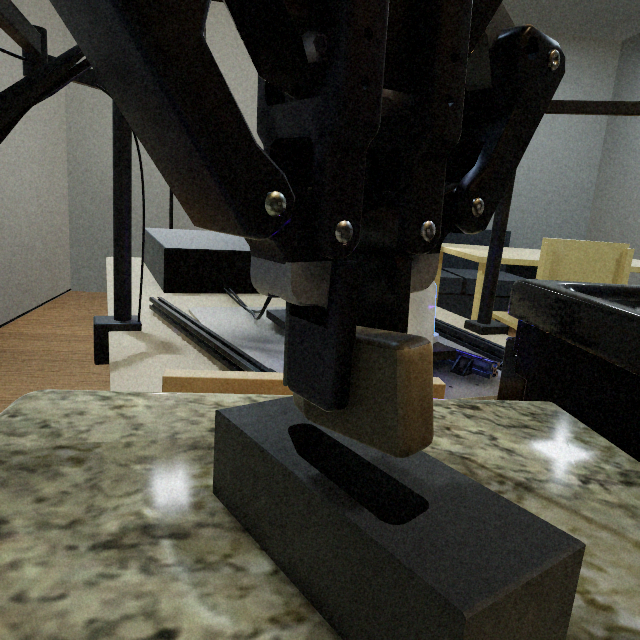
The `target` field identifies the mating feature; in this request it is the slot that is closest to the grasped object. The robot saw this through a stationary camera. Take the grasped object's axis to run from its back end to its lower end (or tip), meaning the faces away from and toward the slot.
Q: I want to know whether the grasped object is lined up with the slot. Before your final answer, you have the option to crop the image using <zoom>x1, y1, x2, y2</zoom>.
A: <zoom>210, 300, 510, 600</zoom>
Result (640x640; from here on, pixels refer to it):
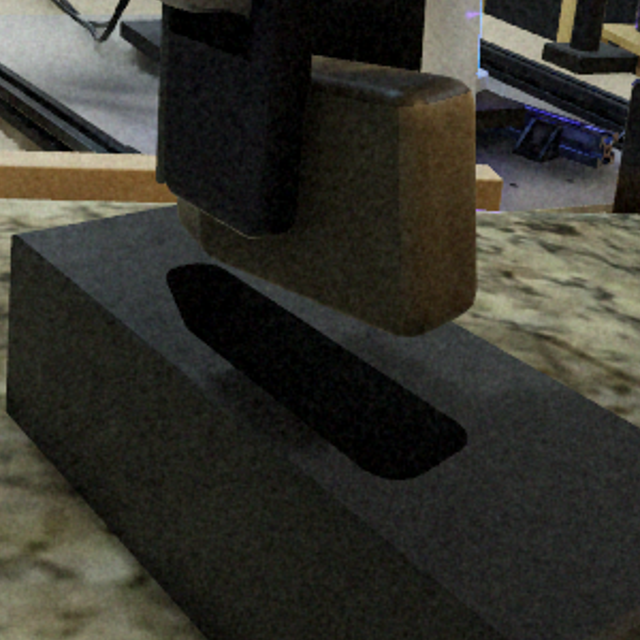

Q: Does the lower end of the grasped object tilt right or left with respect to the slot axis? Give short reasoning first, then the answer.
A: Lower end at [294, 273]
10 mm back along its center line: [292, 196]
If it were straight, that would be at [301, 199]
The difference has a component of 9.3 px left
At about 7.97 px/mm, that's 9.3 / 7.97 = 1.2 mm
Its back end leans asin(1.2 / 10) = 7° that way, so its lower end points right
Answer: right

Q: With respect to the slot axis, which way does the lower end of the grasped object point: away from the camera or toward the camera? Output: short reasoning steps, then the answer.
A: Lower end at [294, 273]
10 mm back along its center line: [292, 196]
If it were straight, that would be at [301, 199]
The difference has a component of 2.7 px away from the camera
At about 2.79 px/mm, that's 2.7 / 2.79 = 1.0 mm
Its back end leans asin(1.0 / 10) = 6° that way, so its lower end points toward the camera
Answer: toward

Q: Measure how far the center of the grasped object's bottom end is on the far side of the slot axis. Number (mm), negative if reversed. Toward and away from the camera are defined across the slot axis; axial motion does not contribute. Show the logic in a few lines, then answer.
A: Lower end at [294, 273], slot at [282, 352]
Gap along the axis ≈ 10.9 mm
Pushed straight in, it lands at [287, 351]
Its miss has a component of 2.2 px away from the camera
Scale that way ≈ 3.75 px/mm
Offset = 2.2 / 3.75 = 0.6 mm
Answer: 0.6

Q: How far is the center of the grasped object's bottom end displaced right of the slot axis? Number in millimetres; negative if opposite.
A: 0.6

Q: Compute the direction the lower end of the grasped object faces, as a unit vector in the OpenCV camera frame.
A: [0.03, 0.99, 0.12]

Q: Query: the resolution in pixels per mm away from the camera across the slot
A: 3.8

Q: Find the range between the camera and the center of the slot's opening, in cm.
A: 15.0 cm

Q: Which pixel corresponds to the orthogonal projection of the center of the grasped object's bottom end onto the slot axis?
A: [289, 274]
